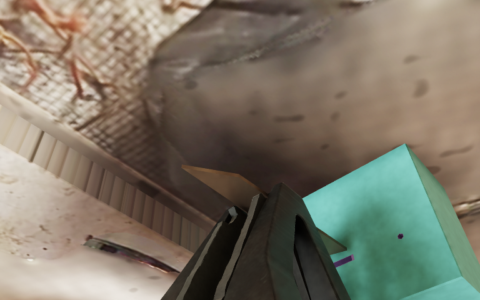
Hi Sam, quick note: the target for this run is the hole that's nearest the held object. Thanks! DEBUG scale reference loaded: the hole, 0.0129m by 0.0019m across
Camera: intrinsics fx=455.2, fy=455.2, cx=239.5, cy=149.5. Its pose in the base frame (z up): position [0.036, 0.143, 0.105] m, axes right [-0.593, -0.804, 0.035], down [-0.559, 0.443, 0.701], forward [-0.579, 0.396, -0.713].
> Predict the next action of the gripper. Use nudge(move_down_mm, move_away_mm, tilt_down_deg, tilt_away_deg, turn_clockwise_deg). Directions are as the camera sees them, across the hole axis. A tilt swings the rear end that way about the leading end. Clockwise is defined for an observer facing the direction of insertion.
nudge(2.5, -2.6, -2, 1, -10)
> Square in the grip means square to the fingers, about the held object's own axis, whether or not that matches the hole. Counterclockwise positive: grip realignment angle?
+8.0°
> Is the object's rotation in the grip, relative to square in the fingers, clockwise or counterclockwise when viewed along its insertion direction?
Clockwise
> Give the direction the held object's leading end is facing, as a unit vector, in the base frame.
[-1.00, -0.09, -0.04]
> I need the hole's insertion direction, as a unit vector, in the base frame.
[-1.00, -0.08, 0.00]
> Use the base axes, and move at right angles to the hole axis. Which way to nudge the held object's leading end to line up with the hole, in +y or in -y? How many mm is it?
+y, 0.4 mm
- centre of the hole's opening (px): (334, 265)
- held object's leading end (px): (331, 253)
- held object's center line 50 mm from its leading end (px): (230, 187)
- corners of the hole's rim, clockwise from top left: (318, 269), (350, 255), (352, 260), (319, 274)
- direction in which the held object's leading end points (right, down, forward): [0.66, 0.49, 0.57]
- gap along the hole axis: 1.6 mm
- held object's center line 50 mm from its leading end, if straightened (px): (232, 180)
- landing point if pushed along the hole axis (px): (333, 255)
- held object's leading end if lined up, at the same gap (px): (332, 263)
